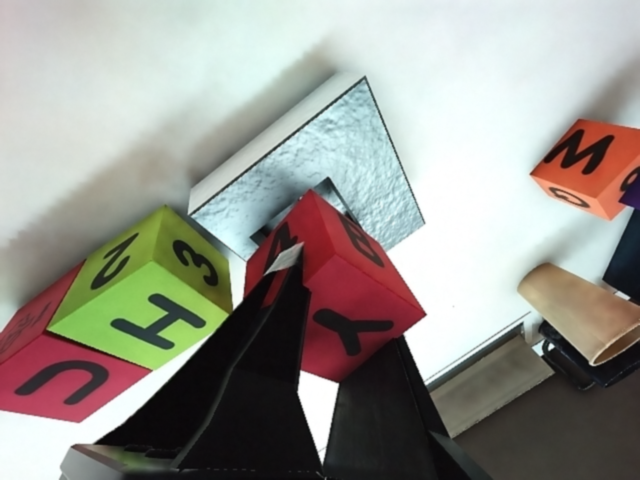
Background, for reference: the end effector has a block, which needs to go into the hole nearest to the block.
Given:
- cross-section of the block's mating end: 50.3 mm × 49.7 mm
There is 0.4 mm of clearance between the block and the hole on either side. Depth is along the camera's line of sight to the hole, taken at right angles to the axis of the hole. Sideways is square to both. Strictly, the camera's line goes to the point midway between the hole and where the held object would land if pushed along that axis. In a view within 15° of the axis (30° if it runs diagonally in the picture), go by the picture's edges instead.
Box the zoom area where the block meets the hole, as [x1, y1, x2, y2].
[180, 110, 430, 360]
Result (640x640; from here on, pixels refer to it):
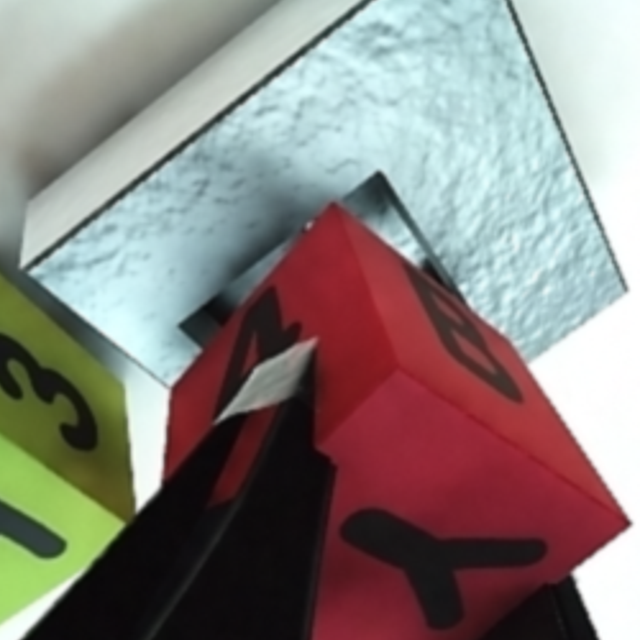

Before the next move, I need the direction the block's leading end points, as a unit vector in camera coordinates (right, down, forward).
[-0.18, -0.53, 0.83]

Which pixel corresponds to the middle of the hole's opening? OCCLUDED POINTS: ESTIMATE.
[343, 327]

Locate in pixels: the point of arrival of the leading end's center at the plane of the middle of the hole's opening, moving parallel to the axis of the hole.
[327, 330]

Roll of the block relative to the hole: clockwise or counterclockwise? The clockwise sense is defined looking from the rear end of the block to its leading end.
Counterclockwise

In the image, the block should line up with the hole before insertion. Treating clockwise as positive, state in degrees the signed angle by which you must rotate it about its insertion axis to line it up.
+15°

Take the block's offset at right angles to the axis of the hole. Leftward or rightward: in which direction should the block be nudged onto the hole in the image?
Rightward

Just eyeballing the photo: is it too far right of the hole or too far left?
It's too far left.

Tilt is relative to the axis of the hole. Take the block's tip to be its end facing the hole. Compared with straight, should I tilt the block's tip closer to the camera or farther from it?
Closer to the camera.

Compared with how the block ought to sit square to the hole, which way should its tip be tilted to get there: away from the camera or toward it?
Toward it

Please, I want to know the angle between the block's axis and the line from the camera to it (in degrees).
36 degrees

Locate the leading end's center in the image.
[344, 362]

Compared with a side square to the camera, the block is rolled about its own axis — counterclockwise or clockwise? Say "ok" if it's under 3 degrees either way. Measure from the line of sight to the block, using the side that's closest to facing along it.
Counterclockwise

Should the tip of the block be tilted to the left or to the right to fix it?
The tip should be tilted to the left.

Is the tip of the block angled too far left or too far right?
Too far right

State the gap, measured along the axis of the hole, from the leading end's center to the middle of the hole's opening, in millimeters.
11.9 mm

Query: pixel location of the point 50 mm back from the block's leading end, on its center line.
[401, 561]

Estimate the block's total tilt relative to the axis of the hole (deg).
9 degrees
